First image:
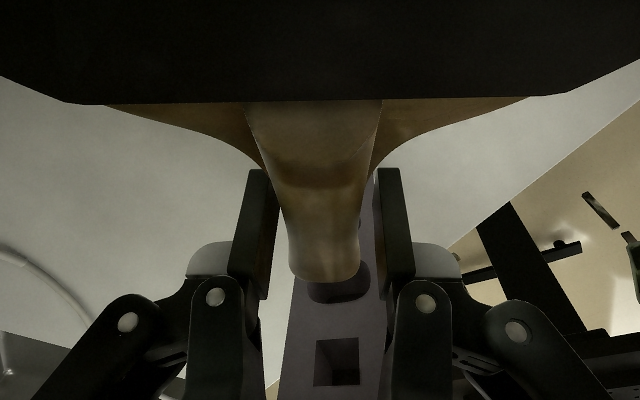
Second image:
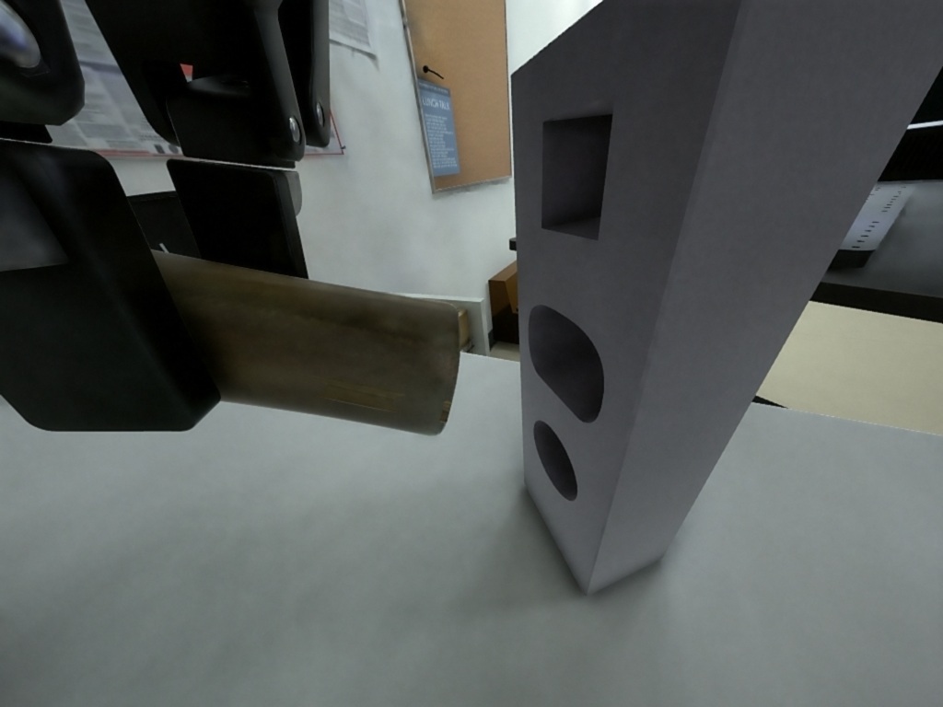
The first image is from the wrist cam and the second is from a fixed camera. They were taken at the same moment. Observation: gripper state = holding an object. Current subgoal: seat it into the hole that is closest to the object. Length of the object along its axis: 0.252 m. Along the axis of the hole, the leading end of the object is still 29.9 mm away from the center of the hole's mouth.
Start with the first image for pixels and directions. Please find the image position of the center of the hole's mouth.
[338, 279]
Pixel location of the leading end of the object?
[324, 255]
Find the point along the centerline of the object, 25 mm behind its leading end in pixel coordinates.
[322, 234]
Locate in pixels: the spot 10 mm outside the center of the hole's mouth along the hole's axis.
[333, 268]
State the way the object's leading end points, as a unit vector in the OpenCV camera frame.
[0.03, 0.50, 0.87]
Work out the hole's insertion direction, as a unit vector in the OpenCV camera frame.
[0.26, 0.75, 0.61]
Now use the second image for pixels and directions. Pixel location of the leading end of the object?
[450, 366]
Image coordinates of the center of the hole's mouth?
[558, 360]
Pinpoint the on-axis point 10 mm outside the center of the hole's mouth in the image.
[526, 370]
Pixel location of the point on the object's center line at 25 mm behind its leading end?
[342, 349]
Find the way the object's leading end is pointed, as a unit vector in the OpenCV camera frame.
[0.97, 0.16, 0.17]
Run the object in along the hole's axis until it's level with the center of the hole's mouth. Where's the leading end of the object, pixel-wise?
[559, 335]
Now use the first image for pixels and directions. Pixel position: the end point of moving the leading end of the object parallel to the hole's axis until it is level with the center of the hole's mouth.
[338, 292]
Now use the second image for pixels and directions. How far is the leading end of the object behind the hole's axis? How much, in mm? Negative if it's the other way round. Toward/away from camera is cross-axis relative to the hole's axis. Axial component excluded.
-5
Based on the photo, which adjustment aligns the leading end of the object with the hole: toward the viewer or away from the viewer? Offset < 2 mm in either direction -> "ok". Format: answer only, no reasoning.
Away
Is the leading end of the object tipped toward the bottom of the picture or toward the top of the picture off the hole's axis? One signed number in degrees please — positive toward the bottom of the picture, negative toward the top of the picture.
25
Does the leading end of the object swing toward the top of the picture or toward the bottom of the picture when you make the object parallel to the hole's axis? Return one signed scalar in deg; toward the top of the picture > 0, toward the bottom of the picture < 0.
25
